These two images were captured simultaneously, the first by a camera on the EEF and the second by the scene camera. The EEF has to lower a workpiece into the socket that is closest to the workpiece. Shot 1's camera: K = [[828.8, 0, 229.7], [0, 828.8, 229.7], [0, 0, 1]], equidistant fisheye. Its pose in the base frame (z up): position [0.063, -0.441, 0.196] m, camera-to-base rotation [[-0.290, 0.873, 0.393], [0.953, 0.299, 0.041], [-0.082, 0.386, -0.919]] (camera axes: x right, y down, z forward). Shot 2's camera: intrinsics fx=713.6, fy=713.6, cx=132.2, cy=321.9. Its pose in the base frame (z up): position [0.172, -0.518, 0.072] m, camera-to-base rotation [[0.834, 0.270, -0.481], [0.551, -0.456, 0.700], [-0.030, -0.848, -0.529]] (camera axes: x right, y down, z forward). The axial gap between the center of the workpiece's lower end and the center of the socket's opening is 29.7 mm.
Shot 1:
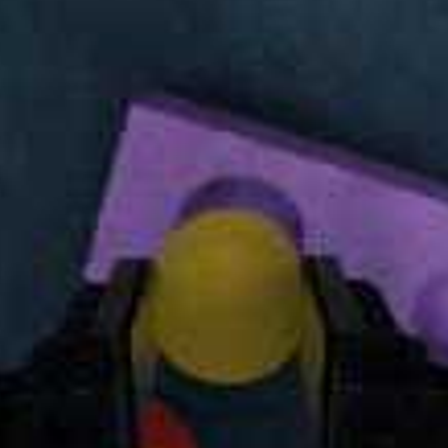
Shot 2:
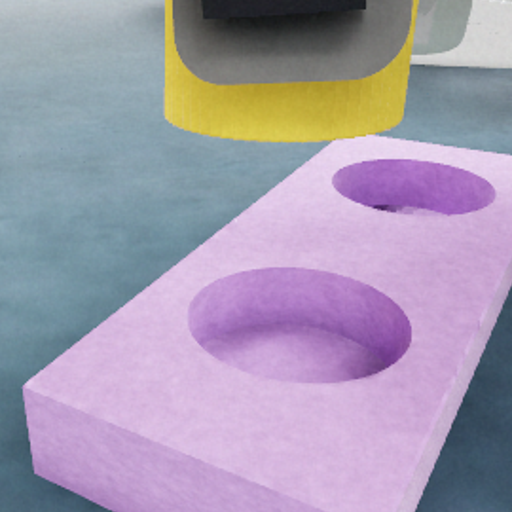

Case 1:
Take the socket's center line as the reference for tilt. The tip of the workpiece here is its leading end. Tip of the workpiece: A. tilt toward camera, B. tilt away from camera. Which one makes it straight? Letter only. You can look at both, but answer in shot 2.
B

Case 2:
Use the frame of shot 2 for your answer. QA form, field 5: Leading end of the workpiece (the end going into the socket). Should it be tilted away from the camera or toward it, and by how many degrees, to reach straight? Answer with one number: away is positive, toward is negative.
4.0°

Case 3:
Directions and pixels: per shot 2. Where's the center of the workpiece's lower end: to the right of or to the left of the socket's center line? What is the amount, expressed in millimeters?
4.7 mm left
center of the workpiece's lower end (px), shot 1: (228, 276)
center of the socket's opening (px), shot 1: (238, 239)
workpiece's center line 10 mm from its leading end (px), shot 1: (228, 298)
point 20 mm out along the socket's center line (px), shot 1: (231, 276)
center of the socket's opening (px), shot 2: (296, 317)
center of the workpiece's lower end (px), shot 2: (280, 115)
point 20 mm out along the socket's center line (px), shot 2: (309, 190)
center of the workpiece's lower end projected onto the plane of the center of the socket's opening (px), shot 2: (264, 313)
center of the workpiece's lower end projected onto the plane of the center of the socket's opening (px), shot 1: (239, 221)
